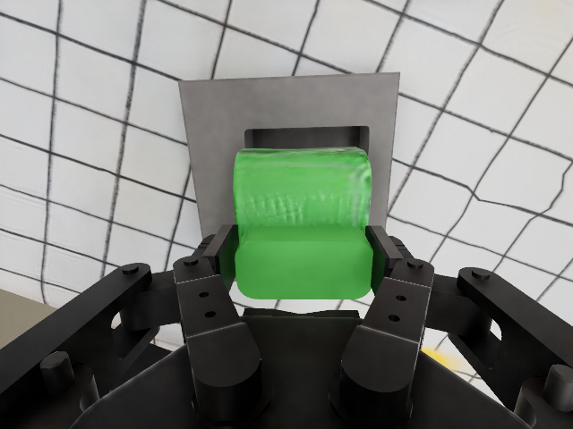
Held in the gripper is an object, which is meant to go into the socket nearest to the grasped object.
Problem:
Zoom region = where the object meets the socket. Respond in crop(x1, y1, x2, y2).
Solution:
crop(140, 70, 380, 310)
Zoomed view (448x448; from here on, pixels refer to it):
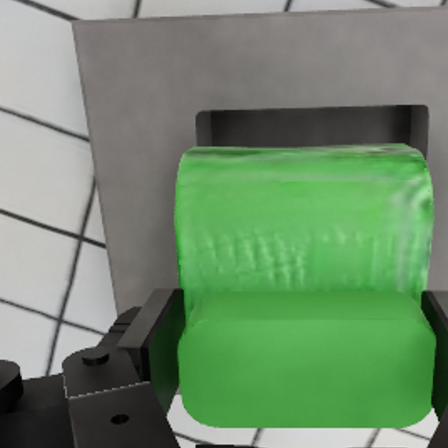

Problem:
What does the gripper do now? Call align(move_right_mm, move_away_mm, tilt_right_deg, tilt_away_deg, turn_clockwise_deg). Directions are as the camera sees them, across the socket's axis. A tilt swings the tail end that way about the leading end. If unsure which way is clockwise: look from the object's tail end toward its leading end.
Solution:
align(4.1, -8.1, -1, 5, -1)
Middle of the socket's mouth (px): (311,218)
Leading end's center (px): (298,248)
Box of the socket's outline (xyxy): [193, 103, 430, 315]
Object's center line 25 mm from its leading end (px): (299,272)
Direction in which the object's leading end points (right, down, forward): [0.03, -0.30, 0.95]
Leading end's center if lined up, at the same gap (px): (311,223)
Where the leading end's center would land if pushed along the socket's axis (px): (298,243)
